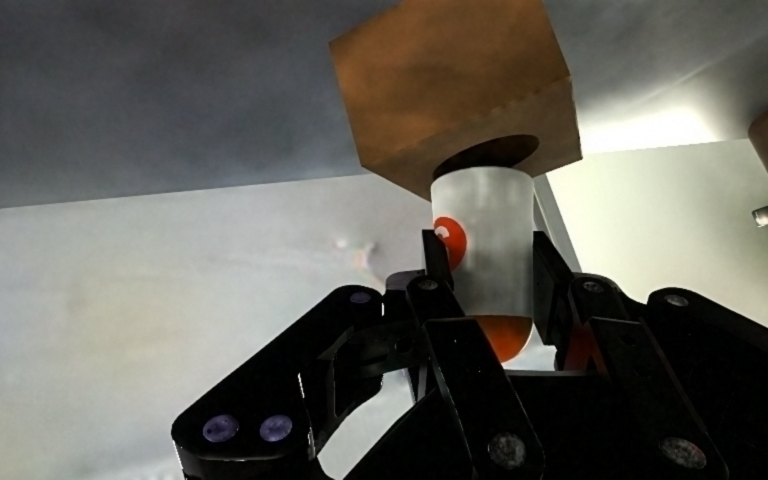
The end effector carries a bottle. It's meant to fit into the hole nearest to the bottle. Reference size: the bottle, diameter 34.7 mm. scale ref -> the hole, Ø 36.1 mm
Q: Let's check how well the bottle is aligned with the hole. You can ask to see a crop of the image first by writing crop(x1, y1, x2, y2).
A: crop(340, 80, 680, 420)
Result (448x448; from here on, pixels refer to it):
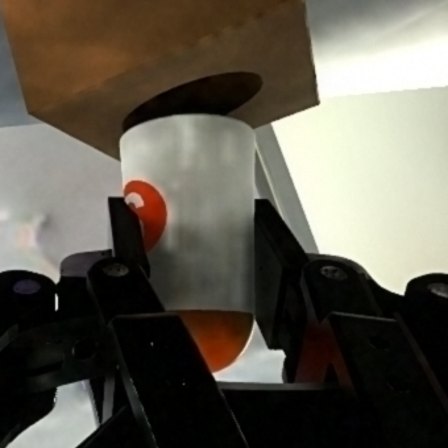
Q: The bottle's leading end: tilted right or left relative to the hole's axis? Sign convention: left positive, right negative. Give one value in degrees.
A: -14
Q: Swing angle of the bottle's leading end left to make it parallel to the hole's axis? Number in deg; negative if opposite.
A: 14
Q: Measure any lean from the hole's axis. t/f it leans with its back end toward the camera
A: true
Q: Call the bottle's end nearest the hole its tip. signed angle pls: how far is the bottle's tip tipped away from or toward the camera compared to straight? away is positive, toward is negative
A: +6°
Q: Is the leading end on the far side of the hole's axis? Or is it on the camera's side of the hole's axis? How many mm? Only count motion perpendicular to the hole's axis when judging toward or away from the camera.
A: 8.7 mm to the far side
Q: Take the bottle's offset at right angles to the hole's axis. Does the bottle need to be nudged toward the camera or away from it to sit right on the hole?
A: Toward it
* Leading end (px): (185, 138)
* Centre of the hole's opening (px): (191, 107)
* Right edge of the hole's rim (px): (263, 82)
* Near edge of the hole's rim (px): (184, 83)
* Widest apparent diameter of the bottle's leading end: 136 px
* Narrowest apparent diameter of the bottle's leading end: 47 px
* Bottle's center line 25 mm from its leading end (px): (189, 231)
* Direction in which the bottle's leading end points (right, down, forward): [0.01, -0.97, 0.25]
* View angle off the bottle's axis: 69 degrees
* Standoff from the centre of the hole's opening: 4.9 mm
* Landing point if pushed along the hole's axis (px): (180, 121)
